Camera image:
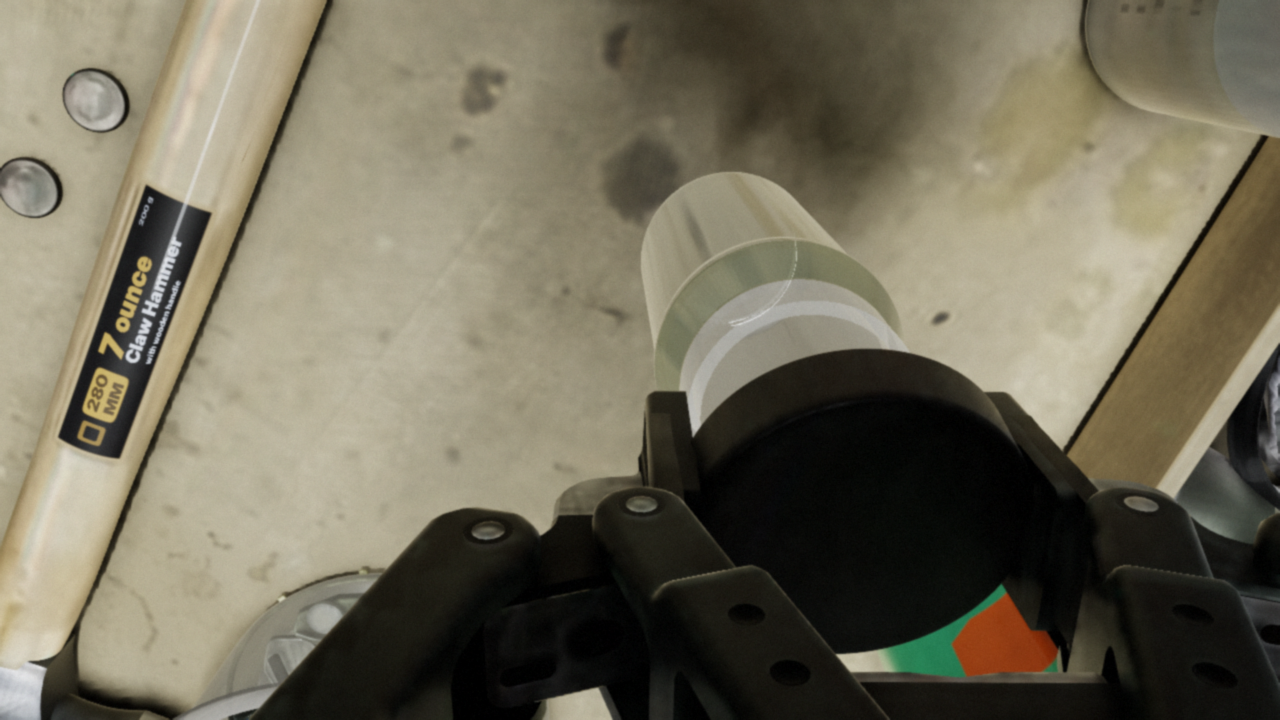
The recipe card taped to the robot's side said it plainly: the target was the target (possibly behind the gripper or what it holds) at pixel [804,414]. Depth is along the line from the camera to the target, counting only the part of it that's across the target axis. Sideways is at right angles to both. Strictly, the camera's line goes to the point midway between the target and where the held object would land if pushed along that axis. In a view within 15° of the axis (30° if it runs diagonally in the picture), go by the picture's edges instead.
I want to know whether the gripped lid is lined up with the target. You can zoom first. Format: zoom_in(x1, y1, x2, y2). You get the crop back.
zoom_in(530, 80, 1170, 720)
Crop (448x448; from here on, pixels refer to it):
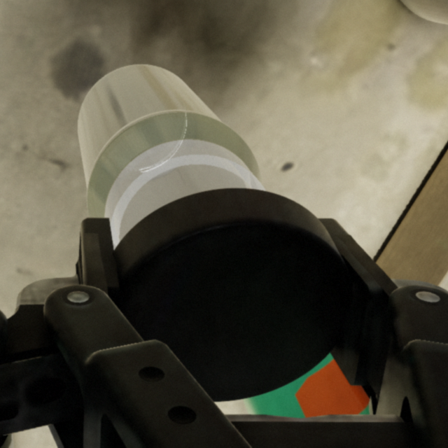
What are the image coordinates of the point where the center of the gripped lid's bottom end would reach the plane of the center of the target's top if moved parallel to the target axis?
(198, 243)
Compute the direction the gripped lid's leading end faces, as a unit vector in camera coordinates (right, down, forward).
[-0.03, -0.56, 0.83]
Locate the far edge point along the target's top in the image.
(224, 299)
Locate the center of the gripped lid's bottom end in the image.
(218, 284)
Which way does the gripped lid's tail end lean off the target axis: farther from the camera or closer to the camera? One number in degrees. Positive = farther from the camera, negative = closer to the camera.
11
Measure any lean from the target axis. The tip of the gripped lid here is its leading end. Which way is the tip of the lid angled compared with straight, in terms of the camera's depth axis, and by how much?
Toward the camera, 11°
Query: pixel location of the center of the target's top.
(192, 234)
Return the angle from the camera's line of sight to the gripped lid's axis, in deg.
43
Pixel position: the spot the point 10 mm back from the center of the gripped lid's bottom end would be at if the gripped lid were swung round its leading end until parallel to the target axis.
(230, 308)
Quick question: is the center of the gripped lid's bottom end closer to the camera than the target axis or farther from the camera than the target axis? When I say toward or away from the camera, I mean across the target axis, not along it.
Farther
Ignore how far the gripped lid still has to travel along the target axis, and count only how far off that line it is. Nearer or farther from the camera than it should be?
farther
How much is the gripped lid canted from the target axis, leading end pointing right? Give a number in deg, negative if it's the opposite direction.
6
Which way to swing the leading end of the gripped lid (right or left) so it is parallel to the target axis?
Left
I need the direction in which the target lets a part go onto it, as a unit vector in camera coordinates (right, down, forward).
[-0.05, -0.36, 0.93]
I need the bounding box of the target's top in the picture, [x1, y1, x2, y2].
[109, 154, 274, 307]
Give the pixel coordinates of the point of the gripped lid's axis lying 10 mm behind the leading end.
(228, 317)
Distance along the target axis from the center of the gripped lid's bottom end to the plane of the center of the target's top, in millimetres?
20.9 mm
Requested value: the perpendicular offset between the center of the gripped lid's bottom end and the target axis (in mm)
2.9
